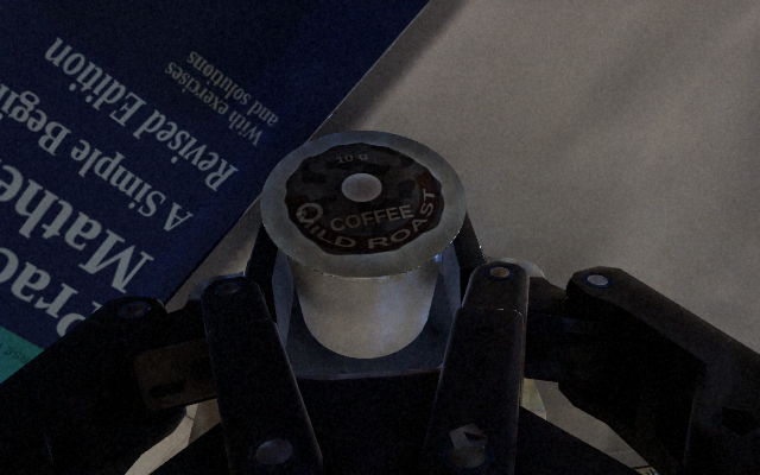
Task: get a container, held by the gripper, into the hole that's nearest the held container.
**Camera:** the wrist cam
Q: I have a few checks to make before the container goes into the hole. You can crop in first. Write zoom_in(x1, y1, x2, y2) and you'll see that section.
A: zoom_in(190, 150, 510, 470)
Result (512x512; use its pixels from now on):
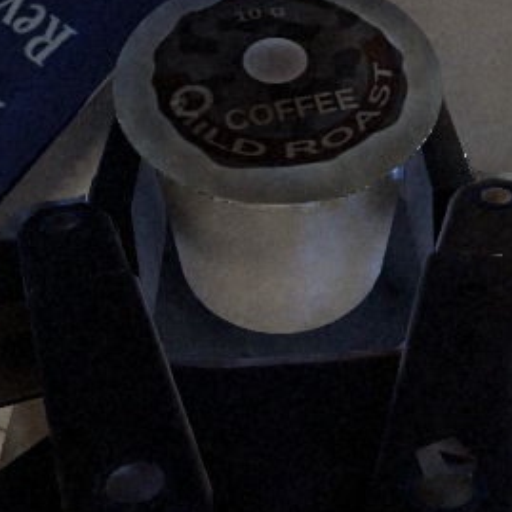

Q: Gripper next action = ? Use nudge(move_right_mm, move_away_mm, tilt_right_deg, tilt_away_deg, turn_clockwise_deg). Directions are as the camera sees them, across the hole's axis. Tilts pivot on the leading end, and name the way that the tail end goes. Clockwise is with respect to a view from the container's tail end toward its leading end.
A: nudge(5.9, 1.1, 4, -2, 0)
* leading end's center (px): (281, 248)
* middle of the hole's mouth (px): (312, 258)
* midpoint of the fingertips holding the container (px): (283, 152)
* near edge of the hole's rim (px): (302, 371)
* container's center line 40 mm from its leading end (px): (278, 99)
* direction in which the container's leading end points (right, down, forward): [0.00, 0.66, 0.75]
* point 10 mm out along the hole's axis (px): (316, 228)
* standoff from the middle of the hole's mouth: 3.9 mm
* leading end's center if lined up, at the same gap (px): (314, 247)
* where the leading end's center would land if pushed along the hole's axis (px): (280, 260)
